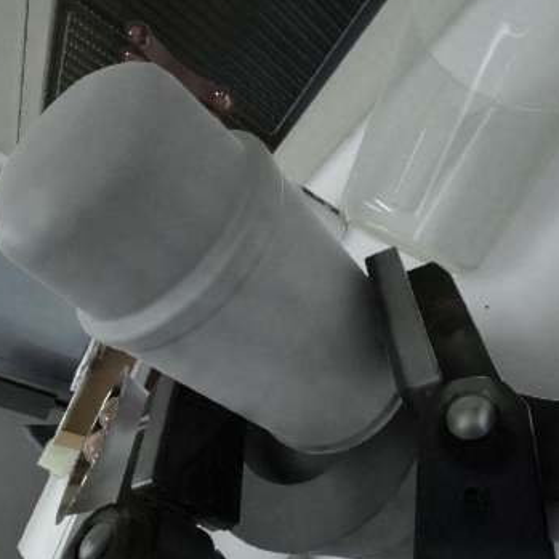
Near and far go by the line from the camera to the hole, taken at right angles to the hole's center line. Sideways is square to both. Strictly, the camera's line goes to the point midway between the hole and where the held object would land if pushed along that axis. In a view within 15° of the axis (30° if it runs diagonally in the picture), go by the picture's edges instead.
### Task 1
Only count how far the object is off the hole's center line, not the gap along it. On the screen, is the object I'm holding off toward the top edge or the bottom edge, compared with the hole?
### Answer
top

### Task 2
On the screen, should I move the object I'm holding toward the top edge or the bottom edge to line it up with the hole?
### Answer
bottom

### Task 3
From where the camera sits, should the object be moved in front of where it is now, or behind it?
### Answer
behind

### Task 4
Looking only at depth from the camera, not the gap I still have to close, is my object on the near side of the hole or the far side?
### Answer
It's on the near side.
